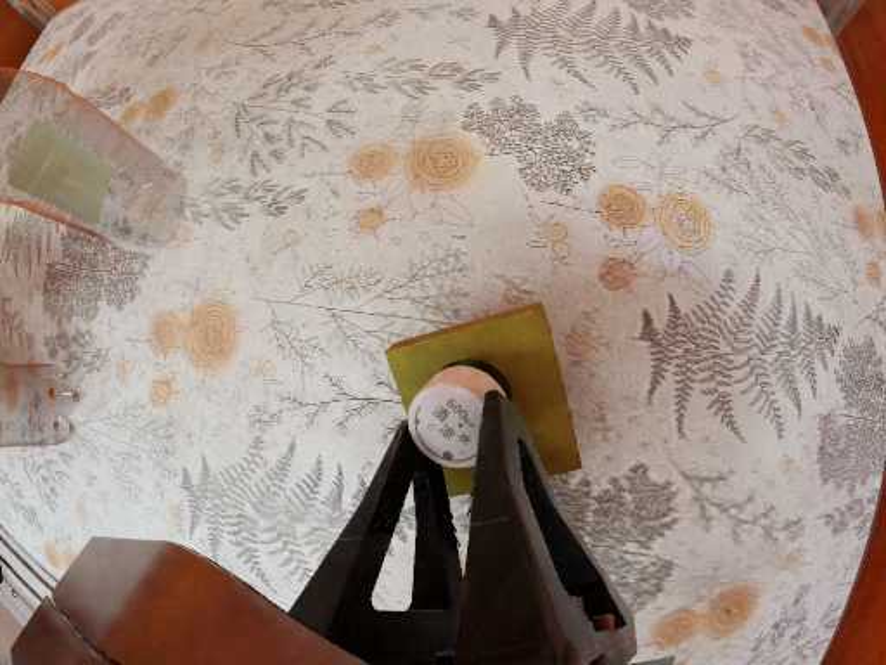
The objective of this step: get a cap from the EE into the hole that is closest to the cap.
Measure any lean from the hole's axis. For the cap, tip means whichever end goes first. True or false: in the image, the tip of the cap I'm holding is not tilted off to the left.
True
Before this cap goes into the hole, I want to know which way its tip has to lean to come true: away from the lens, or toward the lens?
Away from the lens
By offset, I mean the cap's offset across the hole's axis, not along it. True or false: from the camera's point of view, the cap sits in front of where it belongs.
True
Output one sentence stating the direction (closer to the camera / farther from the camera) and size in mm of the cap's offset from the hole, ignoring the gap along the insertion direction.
The cap is 2.3 mm closer to the camera.
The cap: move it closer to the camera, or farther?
Farther
